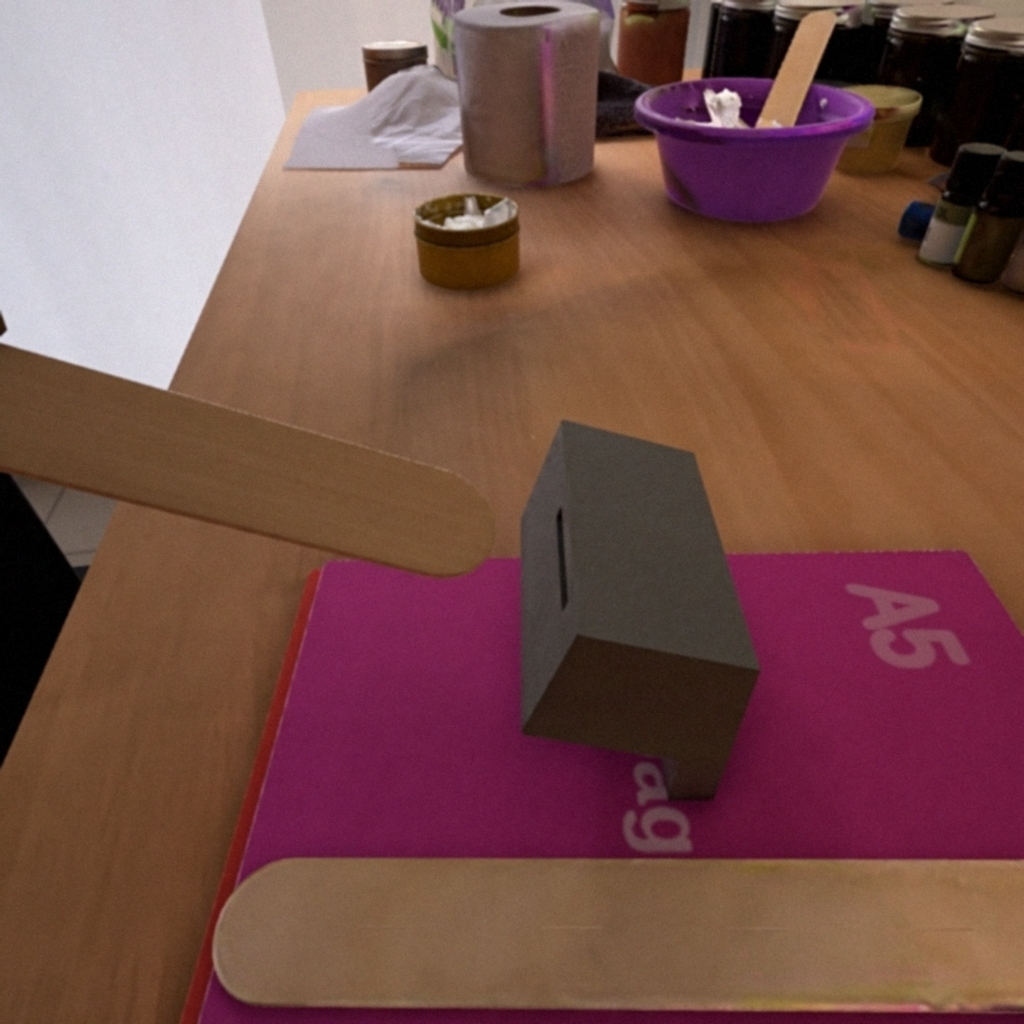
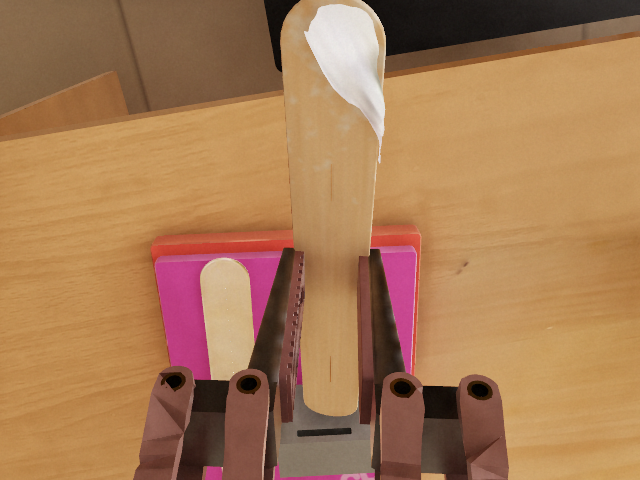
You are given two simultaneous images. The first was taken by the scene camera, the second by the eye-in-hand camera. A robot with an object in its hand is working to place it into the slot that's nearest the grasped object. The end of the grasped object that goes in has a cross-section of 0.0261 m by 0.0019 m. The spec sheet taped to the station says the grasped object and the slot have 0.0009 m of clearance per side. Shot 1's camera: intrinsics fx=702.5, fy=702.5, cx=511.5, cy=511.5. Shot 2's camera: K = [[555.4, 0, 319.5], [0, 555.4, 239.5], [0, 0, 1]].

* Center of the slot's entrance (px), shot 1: (561, 556)
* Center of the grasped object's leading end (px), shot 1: (494, 536)
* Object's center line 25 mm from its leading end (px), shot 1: (376, 504)
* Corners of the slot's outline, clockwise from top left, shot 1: (561, 504), (568, 602), (561, 614), (556, 516)
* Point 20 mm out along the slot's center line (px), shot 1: (467, 535)
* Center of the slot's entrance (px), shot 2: (324, 432)
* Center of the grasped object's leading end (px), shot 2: (330, 414)
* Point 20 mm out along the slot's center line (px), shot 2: (324, 410)
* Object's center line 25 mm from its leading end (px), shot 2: (330, 389)
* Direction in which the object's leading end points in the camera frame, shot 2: [0.00, 0.69, 0.72]
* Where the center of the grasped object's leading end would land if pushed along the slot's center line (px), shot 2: (330, 429)
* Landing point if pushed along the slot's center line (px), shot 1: (558, 550)
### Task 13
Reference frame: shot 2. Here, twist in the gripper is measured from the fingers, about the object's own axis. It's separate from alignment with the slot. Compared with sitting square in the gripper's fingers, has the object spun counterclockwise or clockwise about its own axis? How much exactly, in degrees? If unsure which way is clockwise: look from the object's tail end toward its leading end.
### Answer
6° clockwise
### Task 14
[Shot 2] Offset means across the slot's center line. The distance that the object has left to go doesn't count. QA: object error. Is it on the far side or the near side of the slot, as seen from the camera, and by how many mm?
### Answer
Far side, 1.8 mm
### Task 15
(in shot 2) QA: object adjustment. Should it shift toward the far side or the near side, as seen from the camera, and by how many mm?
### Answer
Near side, 1.8 mm
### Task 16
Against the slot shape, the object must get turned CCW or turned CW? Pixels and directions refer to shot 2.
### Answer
CCW
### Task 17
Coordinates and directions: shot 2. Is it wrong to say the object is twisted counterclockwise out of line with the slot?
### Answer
Yes
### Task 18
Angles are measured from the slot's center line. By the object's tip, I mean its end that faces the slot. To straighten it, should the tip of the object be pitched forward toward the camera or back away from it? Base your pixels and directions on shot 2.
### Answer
The tip should be pitched forward toward the camera.
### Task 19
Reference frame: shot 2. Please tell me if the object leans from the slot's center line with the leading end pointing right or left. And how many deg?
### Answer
0°
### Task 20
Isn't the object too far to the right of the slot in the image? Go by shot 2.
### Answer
Yes
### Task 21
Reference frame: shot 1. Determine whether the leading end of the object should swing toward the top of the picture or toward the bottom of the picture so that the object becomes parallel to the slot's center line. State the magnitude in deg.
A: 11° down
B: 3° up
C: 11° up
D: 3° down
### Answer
B
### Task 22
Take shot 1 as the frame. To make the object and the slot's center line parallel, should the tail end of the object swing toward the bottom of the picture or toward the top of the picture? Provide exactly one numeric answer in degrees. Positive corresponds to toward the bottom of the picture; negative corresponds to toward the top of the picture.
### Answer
+3
